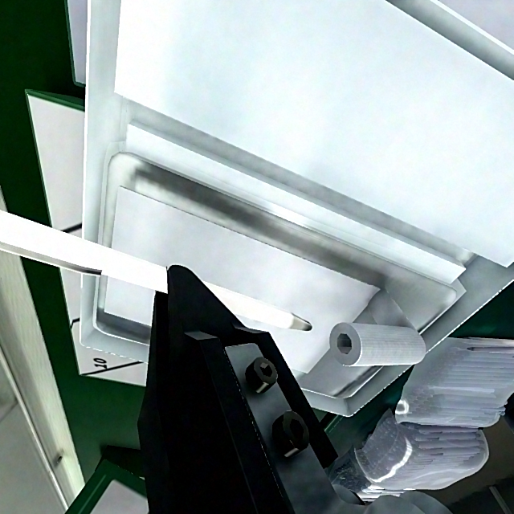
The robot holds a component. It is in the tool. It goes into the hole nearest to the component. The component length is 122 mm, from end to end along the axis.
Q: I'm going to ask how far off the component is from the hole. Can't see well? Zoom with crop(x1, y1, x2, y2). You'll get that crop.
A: crop(230, 280, 360, 410)
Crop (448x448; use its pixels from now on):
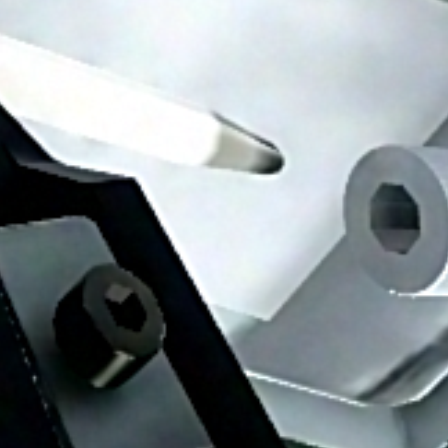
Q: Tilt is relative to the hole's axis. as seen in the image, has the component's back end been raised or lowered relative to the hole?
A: it's been raised.
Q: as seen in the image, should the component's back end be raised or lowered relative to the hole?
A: it should be lowered.
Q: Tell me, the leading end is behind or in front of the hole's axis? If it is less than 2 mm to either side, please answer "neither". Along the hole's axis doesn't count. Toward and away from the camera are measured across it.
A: neither
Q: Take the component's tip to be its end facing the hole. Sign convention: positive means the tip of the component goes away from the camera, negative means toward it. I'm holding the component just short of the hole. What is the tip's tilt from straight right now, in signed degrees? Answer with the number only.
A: 6
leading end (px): (276, 162)
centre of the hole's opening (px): (393, 217)
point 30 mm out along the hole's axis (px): (216, 213)
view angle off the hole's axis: 43°
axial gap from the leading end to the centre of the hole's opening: 20.0 mm
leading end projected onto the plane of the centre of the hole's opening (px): (387, 169)
